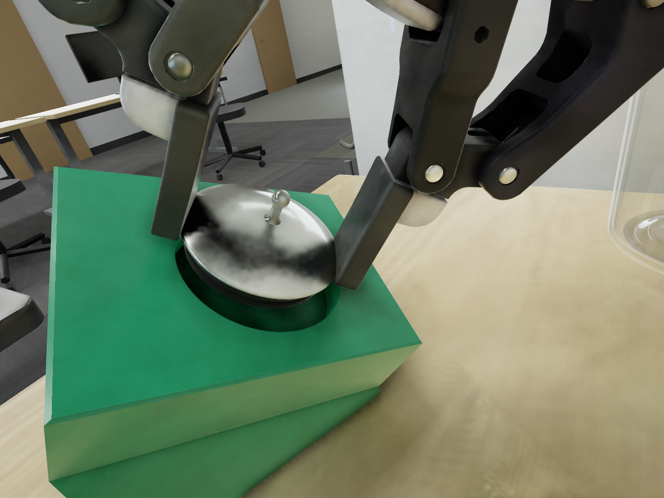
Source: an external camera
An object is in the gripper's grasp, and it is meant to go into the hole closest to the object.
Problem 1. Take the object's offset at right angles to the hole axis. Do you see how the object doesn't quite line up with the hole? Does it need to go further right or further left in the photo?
It needs to go further right.
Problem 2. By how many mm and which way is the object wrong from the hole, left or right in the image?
3 mm left
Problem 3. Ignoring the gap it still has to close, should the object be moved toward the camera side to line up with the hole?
Yes
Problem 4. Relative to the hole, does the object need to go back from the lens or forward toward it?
Forward toward the lens, 2 mm.
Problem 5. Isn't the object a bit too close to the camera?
No
